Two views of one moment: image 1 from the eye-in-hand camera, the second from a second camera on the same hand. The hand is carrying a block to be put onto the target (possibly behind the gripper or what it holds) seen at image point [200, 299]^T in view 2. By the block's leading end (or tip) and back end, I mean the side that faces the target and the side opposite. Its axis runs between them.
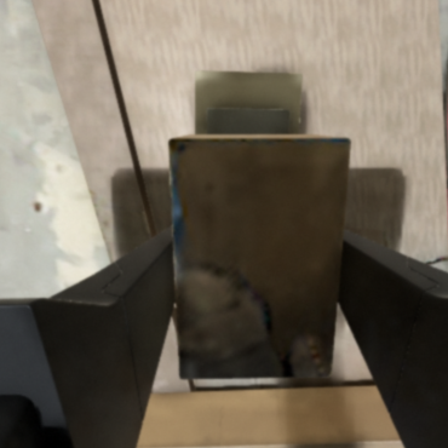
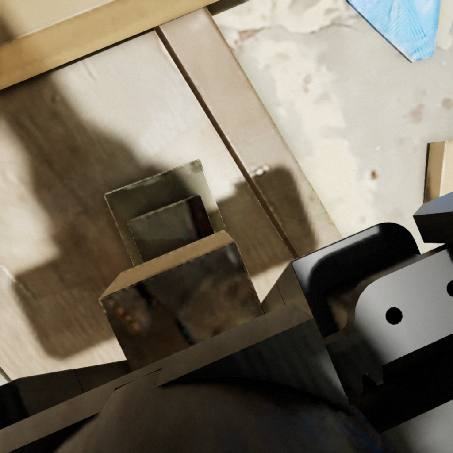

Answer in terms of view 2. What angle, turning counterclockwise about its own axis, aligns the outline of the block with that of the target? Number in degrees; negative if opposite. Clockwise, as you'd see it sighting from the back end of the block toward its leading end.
-1

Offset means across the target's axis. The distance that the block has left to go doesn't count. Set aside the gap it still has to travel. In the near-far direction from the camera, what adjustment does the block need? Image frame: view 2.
Move it nearer the camera.

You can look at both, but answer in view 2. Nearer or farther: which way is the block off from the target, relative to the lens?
Farther

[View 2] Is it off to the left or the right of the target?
right

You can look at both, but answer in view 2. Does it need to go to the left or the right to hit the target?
left

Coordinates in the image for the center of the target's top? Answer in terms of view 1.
x=245, y=214

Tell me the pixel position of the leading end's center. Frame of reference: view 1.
x=248, y=228

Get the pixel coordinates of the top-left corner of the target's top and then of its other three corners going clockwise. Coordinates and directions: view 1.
x=205, y=106, x=291, y=108, x=279, y=307, x=204, y=306

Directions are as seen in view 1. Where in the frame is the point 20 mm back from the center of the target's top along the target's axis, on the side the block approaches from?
x=247, y=226

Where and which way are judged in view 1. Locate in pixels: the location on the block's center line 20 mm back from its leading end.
x=253, y=247

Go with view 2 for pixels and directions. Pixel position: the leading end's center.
x=205, y=327

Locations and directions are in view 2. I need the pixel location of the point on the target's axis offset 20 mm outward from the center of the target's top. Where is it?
x=201, y=312

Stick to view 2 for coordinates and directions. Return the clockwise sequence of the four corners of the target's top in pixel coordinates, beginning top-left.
x=125, y=221, x=200, y=193, x=267, y=370, x=199, y=399

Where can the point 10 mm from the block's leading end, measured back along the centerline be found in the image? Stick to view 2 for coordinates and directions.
x=206, y=336

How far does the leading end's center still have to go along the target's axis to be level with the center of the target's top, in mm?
31.7 mm

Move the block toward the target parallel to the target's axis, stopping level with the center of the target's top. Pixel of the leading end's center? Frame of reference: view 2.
x=202, y=304

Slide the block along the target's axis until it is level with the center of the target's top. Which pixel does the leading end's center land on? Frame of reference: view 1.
x=244, y=208

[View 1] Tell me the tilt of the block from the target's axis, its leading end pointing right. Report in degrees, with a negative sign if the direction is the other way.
0

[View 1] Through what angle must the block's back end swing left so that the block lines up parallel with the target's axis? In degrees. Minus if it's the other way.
0
